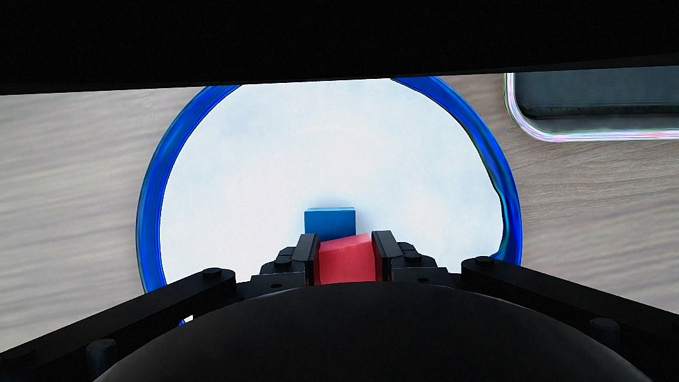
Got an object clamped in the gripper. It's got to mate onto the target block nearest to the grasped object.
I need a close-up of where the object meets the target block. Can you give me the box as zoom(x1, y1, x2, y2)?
zoom(270, 160, 450, 340)
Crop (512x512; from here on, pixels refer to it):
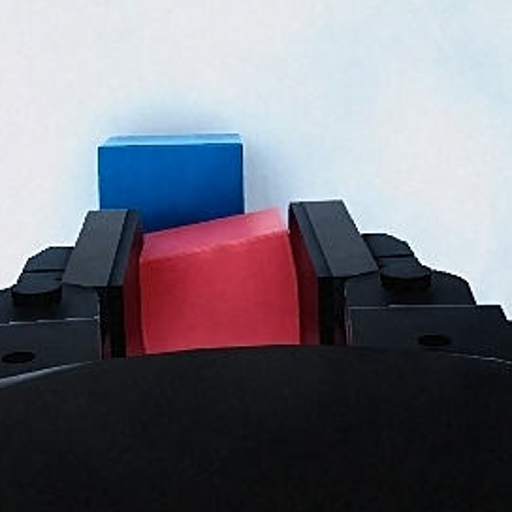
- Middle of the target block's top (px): (171, 217)
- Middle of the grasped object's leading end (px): (222, 290)
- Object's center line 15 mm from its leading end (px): (222, 314)
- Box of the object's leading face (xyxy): [135, 205, 308, 374]
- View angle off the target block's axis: 8 deg
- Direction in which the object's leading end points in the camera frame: [0.01, -0.06, 1.00]
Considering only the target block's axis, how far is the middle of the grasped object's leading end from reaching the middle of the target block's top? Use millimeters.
Can't tell exactly from nearly end-on: about 0 to 12 mm. A side view would settle it.
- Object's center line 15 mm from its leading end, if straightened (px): (222, 312)
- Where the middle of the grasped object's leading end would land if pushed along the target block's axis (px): (222, 289)
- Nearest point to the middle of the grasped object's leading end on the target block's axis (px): (171, 218)
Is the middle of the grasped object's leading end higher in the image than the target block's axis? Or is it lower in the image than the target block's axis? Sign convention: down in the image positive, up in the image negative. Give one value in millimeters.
10.0
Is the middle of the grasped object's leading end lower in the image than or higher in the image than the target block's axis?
Lower
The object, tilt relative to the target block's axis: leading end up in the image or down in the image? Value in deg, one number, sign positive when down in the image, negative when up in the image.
-1
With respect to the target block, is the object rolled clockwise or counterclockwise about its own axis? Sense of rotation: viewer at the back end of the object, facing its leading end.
Counterclockwise
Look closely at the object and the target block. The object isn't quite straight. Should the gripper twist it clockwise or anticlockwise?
clockwise
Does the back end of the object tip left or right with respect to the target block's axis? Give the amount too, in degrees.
0 deg
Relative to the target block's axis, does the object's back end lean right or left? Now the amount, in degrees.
0 deg
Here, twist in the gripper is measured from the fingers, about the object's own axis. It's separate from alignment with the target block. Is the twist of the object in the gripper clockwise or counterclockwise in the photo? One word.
counterclockwise
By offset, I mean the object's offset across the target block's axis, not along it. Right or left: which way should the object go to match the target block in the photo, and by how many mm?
Left, 7.0 mm
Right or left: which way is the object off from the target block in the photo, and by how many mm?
Right, 7.0 mm
